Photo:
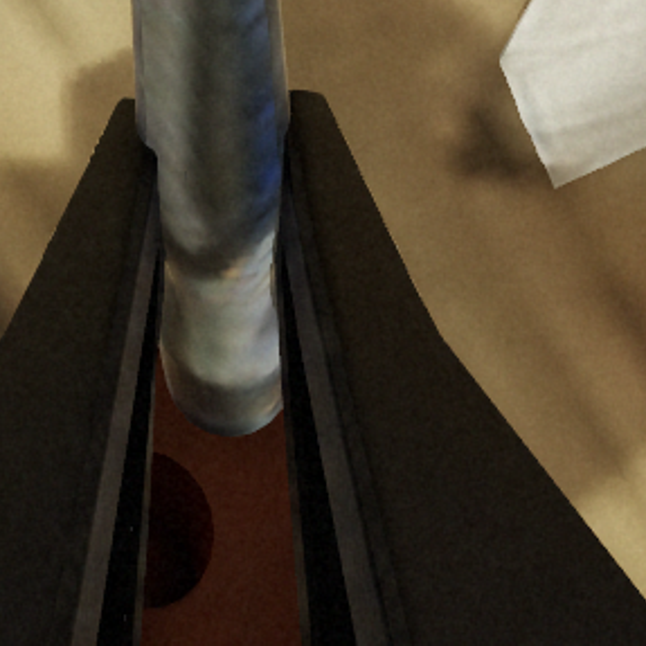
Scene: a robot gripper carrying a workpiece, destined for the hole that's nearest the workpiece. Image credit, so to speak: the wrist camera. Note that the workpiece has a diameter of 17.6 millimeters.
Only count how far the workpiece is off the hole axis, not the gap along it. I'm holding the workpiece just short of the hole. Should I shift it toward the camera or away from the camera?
I should shift it toward the camera.
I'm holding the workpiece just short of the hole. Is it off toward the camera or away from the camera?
It's off away from the camera.
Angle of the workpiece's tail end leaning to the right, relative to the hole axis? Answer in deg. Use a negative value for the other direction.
-10
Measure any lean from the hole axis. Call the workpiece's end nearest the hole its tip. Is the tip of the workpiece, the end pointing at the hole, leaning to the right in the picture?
Yes
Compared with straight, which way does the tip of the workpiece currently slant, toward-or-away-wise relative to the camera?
Away from the camera
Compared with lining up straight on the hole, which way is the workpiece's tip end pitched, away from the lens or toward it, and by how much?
Away from the lens, 16°
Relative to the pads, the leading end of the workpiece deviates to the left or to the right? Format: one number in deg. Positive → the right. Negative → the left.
3
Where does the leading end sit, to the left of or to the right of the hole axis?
right
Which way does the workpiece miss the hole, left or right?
right
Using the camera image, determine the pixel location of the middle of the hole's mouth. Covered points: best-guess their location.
(142,522)
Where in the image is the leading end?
(229,363)
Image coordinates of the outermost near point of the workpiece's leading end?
(217,436)
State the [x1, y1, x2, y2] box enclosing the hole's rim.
[70, 449, 213, 608]
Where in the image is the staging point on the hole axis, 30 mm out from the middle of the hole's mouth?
(181,350)
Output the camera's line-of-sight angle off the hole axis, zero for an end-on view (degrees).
35
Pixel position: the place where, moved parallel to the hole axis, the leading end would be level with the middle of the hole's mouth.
(193,508)
